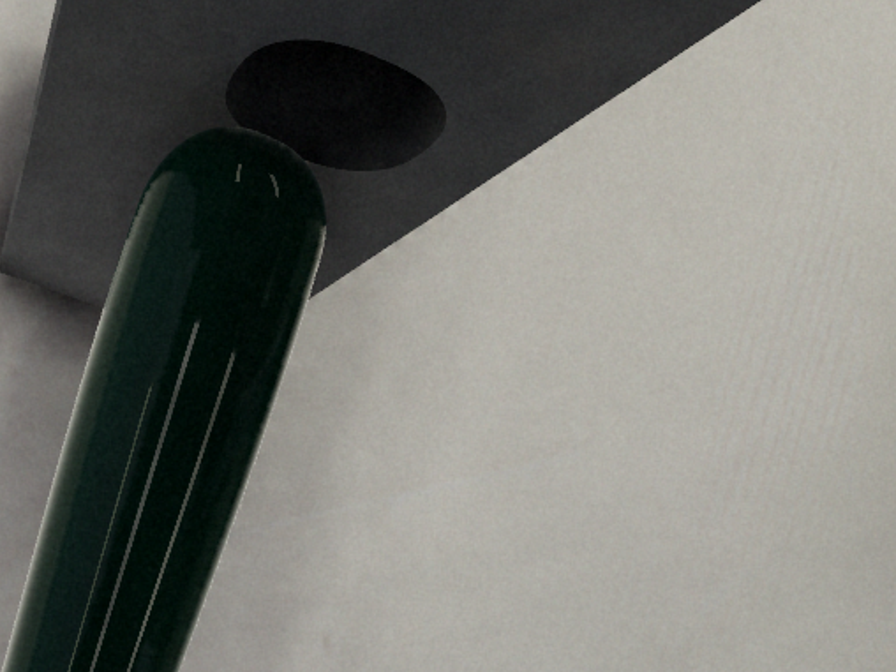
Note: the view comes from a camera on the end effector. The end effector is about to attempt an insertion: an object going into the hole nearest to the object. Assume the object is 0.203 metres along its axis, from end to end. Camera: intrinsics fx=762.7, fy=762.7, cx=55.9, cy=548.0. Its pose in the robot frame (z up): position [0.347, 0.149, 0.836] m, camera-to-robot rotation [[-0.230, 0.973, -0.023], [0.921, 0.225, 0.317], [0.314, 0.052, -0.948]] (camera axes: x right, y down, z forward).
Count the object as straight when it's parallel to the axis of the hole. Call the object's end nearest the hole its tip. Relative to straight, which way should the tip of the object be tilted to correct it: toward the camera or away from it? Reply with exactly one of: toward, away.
away
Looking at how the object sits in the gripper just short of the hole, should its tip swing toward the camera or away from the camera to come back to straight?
Its tip should swing 2.8° away from the camera.
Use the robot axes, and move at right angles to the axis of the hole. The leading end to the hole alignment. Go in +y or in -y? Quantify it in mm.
+y, 4.0 mm
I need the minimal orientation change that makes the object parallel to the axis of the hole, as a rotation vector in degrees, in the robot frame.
[0, -4, 1]
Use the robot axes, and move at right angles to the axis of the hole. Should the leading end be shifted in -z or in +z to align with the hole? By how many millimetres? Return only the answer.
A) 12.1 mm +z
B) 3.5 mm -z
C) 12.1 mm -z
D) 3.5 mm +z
D
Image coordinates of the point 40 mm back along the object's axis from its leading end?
(107, 609)
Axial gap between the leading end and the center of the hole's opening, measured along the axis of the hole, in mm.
2.7 mm
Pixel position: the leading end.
(256, 142)
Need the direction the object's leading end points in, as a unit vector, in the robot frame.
[-1.00, 0.06, 0.06]
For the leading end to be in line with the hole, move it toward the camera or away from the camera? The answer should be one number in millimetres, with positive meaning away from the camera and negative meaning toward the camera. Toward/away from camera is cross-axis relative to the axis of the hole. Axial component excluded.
-1.2
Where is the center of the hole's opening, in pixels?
(331, 112)
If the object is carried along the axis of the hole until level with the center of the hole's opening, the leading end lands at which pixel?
(264, 111)
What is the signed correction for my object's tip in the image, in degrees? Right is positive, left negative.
-2.5°
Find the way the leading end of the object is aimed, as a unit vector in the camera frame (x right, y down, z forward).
[0.30, -0.95, -0.02]
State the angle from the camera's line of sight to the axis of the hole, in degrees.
55.5 deg
